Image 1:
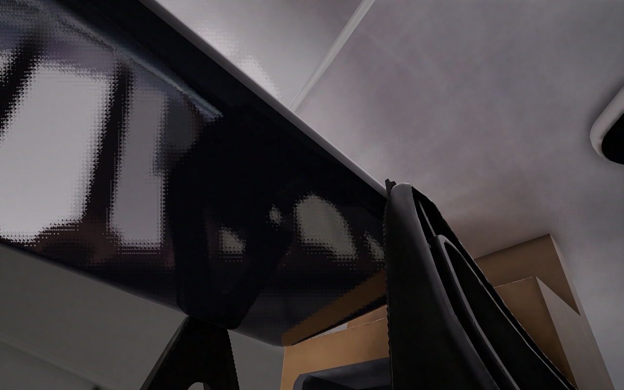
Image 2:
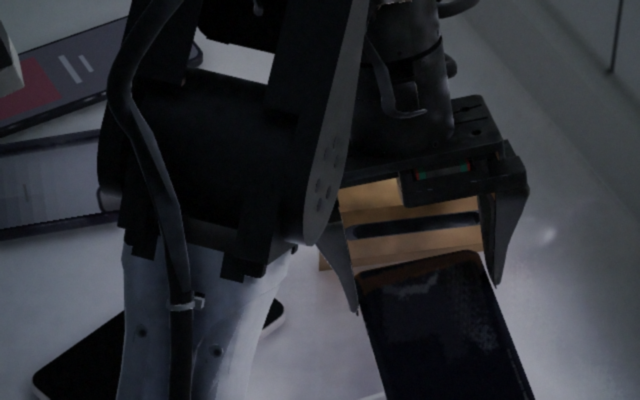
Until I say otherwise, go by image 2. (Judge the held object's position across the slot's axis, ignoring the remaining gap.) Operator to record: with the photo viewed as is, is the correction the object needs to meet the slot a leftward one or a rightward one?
Rightward

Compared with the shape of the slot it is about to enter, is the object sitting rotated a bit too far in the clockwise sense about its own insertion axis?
No

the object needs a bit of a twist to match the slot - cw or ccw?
cw

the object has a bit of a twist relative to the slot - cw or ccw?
ccw

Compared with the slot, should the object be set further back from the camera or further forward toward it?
Further forward
